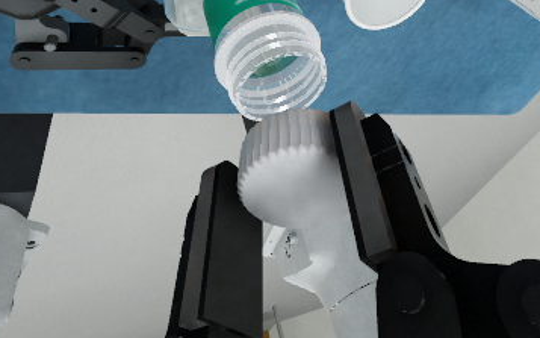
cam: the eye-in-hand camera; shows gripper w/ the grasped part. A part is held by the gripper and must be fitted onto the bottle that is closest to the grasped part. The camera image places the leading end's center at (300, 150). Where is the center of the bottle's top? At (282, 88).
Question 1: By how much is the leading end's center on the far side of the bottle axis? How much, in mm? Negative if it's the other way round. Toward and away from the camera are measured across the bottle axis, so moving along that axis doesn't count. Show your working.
Leading end at (300, 150), bottle at (282, 88)
Gap along the axis ≈ 13.1 mm
Pushed straight on, it lands at (287, 117)
Its miss has a component of 27.5 px further from the camera
Scale that way ≈ 1.88 px/mm
Offset = 27.5 / 1.88 = 14.6 mm
Answer: 14.6

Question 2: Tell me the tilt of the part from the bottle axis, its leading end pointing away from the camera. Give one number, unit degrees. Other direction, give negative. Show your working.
Leading end at (300, 150)
10 mm back along its center line: (302, 180)
If it were straight, that would be at (312, 181)
The difference has a component of 3.1 px nearer to the camera
At about 1.64 px/mm, that's 3.1 / 1.64 = 1.9 mm
Its rear end leans asin(1.9 / 10) = 11° that way, so its leading end points further from the camera
Answer: 11
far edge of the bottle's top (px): (293, 115)
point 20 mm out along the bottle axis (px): (305, 143)
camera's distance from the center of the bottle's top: 11.6 cm
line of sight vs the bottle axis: 52°
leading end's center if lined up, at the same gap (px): (296, 122)
